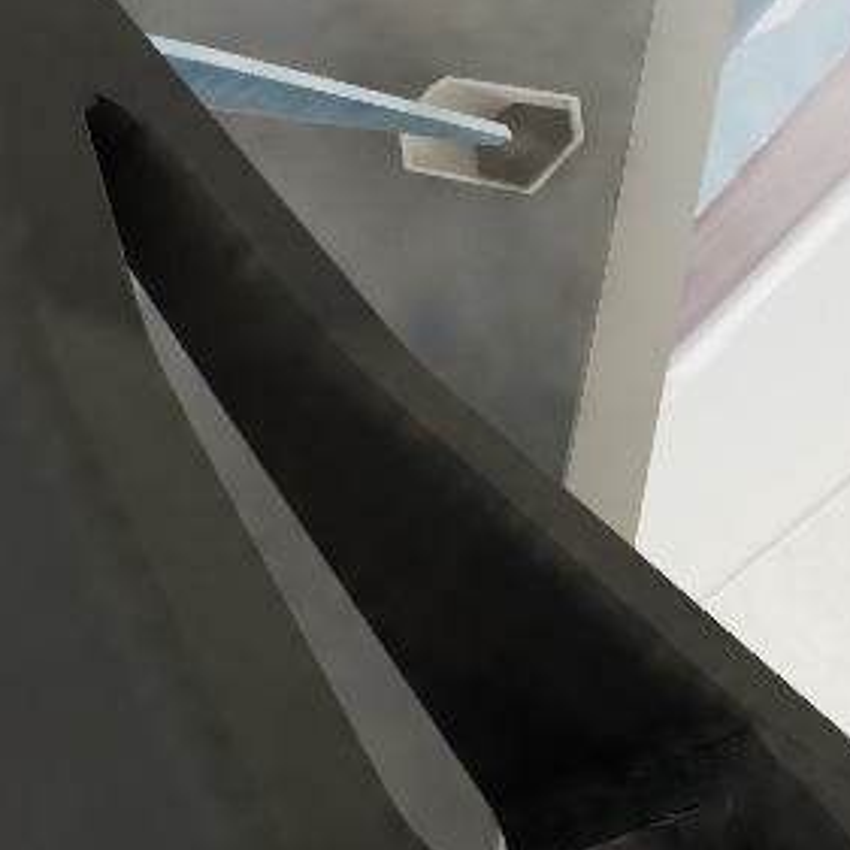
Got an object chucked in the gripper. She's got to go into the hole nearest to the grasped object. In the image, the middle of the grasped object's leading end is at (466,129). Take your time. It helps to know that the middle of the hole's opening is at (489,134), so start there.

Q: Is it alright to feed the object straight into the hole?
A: No. Tilt the object's back end 4° closer to the camera, pivoting on its leading end. Then guide it straight in.
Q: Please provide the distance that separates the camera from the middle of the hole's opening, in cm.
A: 19.5 cm
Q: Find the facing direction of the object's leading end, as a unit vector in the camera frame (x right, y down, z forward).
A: [0.58, 0.11, 0.80]
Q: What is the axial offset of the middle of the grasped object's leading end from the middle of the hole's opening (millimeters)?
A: 5.5
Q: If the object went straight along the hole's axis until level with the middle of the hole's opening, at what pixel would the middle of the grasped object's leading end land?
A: (489,135)
